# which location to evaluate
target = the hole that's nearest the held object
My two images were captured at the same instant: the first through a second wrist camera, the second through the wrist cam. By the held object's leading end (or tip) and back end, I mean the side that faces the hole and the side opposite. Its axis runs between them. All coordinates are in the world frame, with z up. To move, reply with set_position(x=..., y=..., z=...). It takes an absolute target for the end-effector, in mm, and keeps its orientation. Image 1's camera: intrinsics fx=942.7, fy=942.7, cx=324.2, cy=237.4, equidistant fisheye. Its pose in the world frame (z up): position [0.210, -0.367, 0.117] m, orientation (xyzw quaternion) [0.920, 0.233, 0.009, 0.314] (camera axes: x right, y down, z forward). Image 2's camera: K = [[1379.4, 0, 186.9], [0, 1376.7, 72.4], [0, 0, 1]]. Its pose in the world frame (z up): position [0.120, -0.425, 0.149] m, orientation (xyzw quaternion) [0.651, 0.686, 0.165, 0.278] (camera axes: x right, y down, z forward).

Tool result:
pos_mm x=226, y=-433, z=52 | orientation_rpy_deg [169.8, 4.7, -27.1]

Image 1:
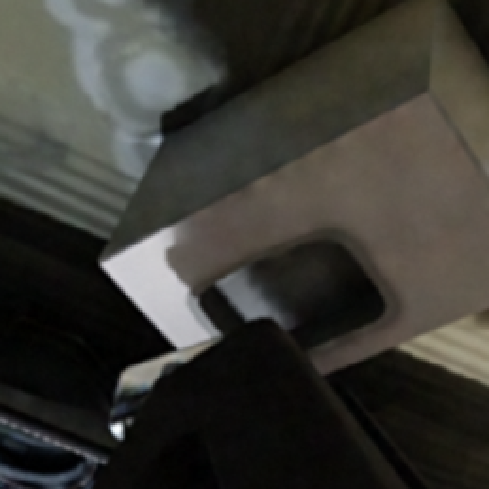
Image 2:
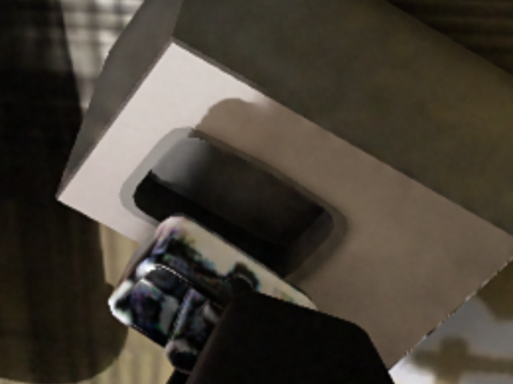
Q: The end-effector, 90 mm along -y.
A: set_position(x=226, y=-523, z=52)
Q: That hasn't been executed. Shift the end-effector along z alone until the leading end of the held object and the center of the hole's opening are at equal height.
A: set_position(x=226, y=-433, z=33)
